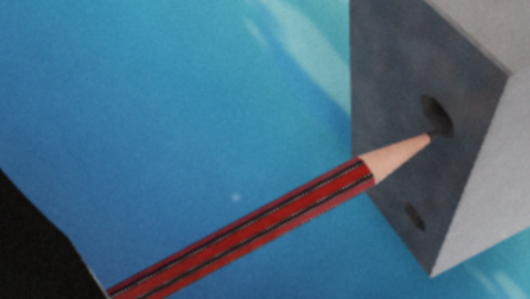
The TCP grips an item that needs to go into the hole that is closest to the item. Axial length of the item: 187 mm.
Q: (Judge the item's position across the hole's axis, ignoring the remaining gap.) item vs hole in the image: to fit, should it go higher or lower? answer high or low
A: high
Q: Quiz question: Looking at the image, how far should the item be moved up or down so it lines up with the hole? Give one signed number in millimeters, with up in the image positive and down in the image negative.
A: +3.1 mm
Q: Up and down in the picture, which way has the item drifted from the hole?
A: Down
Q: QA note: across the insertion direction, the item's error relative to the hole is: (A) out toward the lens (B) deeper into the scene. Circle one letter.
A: A
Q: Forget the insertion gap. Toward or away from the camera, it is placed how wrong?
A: Too much toward the camera
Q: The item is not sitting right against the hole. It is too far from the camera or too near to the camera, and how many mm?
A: Too near to the camera, by 2.5 mm.
